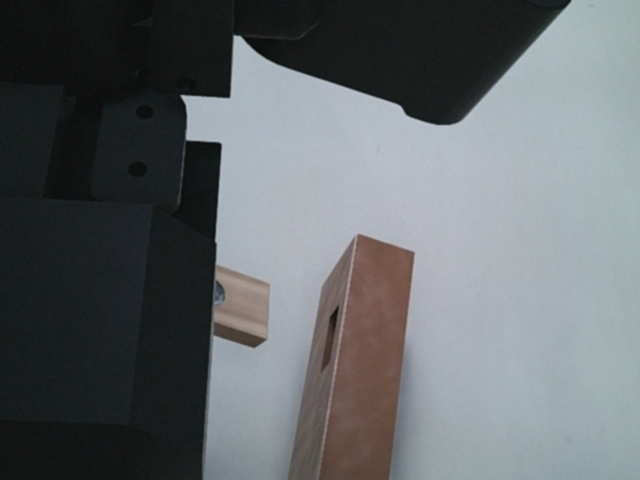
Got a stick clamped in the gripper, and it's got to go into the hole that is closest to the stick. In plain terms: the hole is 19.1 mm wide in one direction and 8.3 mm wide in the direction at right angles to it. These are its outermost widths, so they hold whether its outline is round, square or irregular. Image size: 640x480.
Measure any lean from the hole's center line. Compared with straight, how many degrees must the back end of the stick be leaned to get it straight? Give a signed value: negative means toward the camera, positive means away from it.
+19°
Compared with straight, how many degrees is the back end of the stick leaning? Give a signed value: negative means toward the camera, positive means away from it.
-19°
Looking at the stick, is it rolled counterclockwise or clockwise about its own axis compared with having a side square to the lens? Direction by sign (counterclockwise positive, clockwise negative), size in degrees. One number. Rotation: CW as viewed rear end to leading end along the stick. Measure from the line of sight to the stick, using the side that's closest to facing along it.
32
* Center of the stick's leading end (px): (262, 315)
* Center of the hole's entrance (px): (329, 338)
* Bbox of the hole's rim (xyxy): [320, 303, 339, 374]
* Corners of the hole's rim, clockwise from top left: (339, 303), (329, 361), (320, 374), (329, 317)
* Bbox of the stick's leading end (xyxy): [254, 282, 270, 348]
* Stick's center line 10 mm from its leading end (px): (231, 305)
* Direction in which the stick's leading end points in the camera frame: [0.81, 0.32, 0.49]
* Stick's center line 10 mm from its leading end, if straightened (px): (228, 305)
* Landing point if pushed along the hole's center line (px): (331, 337)
